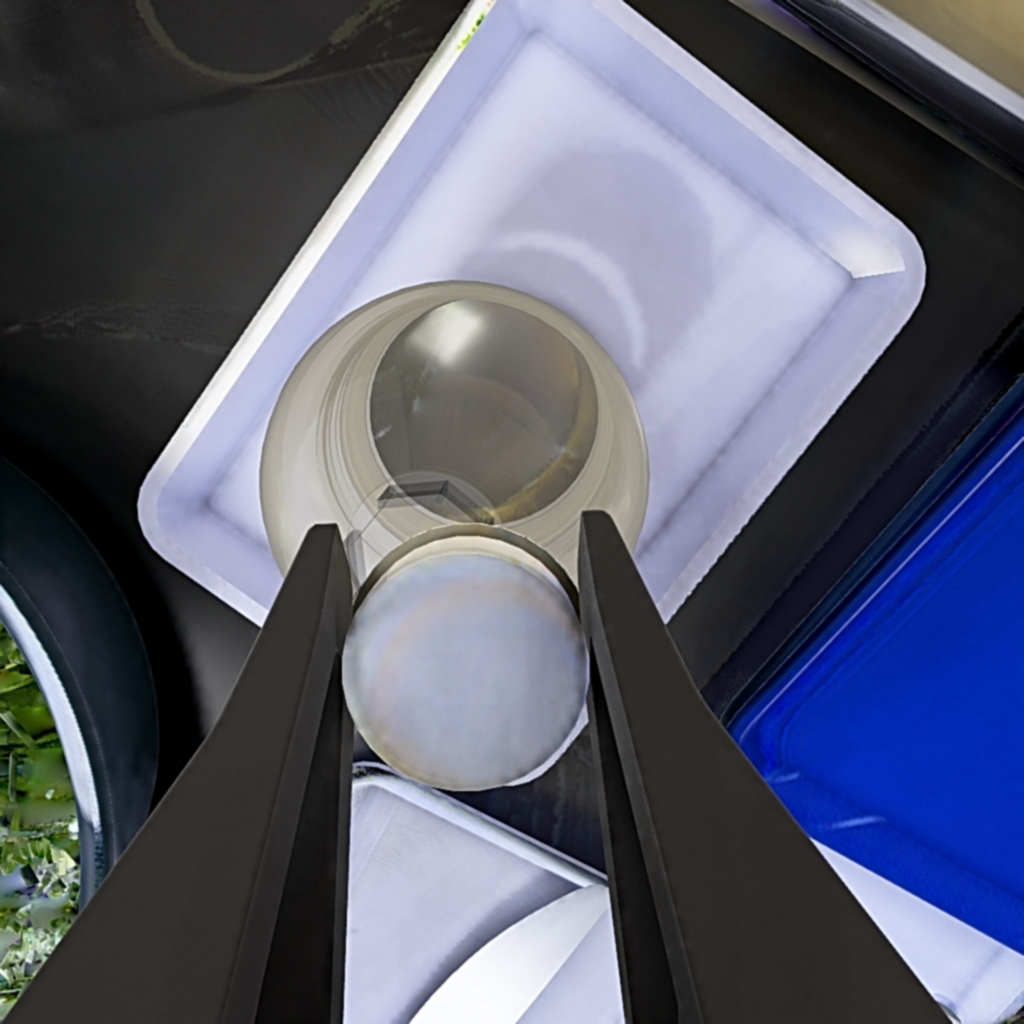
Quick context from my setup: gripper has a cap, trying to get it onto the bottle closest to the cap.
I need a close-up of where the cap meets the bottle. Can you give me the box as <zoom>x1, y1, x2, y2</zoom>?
<zoom>230, 360, 740, 870</zoom>
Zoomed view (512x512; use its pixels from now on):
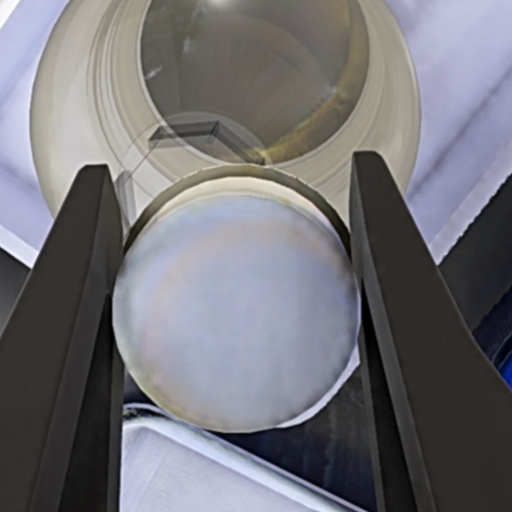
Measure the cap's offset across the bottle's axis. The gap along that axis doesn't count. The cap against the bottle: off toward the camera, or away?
away
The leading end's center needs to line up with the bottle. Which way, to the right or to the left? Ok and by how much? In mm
Left, 9.9 mm
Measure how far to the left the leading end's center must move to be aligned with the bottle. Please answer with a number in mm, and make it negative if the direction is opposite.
9.9
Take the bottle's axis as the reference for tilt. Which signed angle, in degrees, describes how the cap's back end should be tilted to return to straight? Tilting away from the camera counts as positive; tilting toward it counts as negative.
+6.3°
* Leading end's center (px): (239, 284)
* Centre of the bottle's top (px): (188, 213)
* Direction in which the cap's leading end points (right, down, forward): [-0.02, -0.07, 1.00]
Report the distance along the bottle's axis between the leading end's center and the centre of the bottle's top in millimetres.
Hard to tell when looking along the axis: probably 14 to 32 mm. A side view would settle it.
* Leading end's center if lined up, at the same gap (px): (172, 251)
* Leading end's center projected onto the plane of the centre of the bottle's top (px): (246, 242)
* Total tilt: 6.3 degrees
